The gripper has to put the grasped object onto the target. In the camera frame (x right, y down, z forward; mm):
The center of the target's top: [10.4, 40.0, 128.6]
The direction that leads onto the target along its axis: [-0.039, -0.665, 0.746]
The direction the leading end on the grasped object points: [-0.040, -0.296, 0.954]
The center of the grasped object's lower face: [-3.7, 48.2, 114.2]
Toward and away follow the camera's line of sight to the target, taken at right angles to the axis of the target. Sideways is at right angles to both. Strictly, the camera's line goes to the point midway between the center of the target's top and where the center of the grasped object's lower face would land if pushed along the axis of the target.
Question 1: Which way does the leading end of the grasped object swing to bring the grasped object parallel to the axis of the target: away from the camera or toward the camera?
toward

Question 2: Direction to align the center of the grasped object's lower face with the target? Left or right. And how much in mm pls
right, 14.6 mm

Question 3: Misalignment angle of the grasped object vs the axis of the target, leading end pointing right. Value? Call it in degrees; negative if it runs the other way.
-1

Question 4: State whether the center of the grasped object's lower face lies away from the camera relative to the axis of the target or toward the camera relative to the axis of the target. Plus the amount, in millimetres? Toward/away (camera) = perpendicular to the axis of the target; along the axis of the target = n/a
toward, 4.2 mm
